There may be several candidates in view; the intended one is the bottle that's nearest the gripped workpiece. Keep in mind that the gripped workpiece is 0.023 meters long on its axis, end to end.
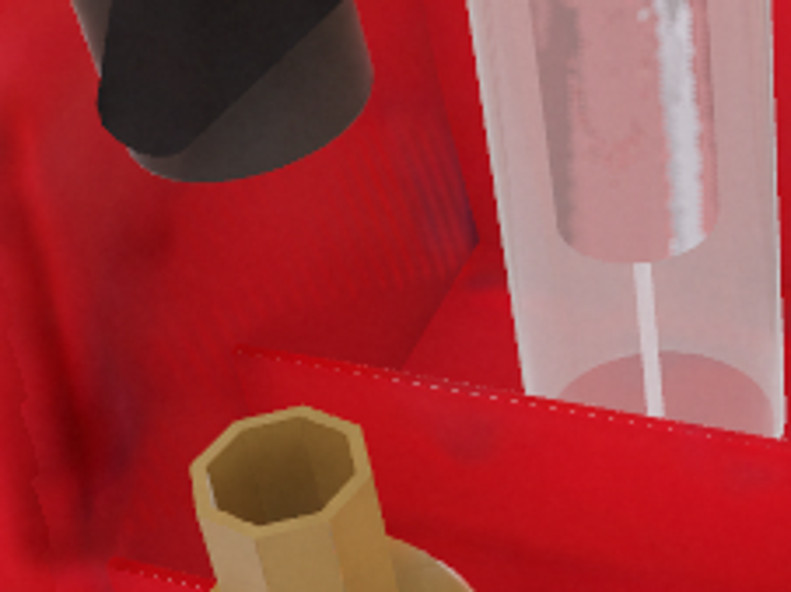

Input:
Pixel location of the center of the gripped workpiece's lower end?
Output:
(251, 113)

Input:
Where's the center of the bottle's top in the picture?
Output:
(280, 470)

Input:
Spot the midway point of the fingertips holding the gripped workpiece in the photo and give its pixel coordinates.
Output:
(168, 76)

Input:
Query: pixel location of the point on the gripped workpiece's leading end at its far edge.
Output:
(235, 55)

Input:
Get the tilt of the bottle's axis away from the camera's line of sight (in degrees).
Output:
48°

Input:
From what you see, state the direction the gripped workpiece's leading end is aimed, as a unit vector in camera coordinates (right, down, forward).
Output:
[0.25, 0.77, 0.59]

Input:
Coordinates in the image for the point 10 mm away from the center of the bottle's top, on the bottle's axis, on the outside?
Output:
(259, 388)

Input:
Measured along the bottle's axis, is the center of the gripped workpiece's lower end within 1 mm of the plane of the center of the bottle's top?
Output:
no

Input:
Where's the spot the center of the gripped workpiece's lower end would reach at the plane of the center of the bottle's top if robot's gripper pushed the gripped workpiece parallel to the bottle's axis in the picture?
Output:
(318, 399)

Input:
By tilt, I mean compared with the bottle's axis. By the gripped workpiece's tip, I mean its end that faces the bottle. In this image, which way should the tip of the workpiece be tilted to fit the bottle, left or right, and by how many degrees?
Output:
Left, 4 degrees

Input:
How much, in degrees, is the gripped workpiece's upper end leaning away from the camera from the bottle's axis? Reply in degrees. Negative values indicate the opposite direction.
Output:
2

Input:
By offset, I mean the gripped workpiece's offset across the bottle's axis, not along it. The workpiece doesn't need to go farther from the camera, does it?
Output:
No, it doesn't.

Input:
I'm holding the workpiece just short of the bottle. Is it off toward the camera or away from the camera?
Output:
It's off away from the camera.
